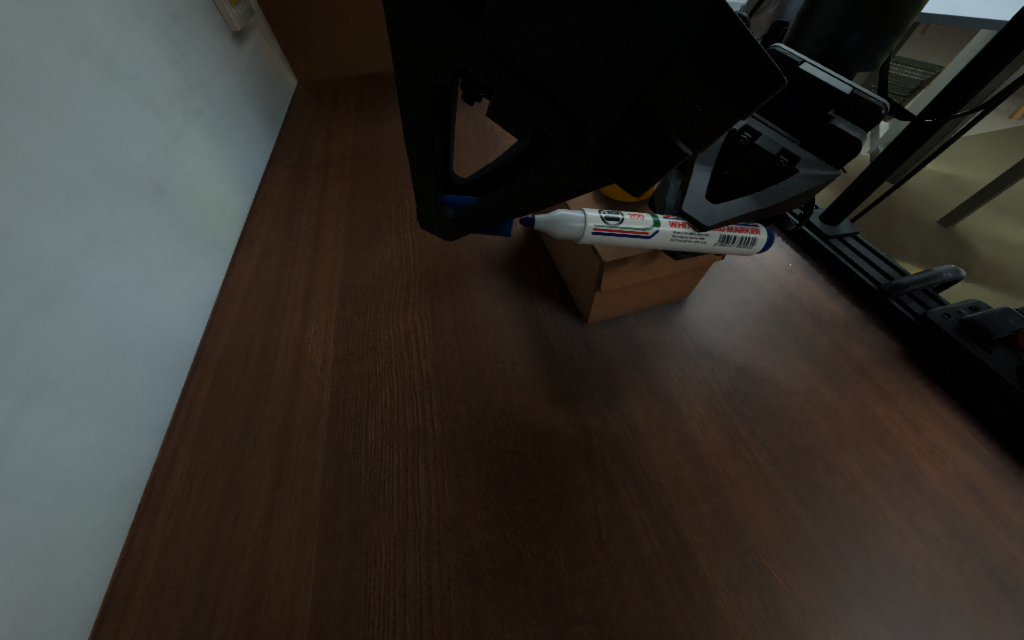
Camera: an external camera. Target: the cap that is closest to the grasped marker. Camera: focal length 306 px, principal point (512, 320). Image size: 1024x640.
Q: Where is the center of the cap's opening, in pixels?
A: (512, 219)
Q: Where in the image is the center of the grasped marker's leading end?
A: (519, 221)
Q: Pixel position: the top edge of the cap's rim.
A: (513, 202)
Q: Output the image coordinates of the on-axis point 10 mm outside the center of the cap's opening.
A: (535, 221)
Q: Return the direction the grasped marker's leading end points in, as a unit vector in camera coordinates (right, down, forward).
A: [-0.98, -0.02, -0.19]
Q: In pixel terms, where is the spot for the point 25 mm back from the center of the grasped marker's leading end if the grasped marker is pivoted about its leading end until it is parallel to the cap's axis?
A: (576, 226)
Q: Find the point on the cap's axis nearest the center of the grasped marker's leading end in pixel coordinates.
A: (519, 219)
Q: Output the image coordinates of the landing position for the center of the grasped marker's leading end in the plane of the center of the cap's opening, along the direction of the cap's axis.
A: (512, 220)
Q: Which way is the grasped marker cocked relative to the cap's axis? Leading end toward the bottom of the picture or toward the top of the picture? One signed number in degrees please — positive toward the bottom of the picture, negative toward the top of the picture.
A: 1
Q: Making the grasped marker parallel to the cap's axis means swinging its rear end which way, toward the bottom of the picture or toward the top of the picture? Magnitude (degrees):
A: 1° down
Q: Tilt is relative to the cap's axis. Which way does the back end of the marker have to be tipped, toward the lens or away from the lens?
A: Toward the lens
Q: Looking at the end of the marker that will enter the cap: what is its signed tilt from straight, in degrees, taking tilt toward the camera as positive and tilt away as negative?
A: 13°
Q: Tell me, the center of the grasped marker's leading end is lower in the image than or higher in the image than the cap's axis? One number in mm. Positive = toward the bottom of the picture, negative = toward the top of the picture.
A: 1
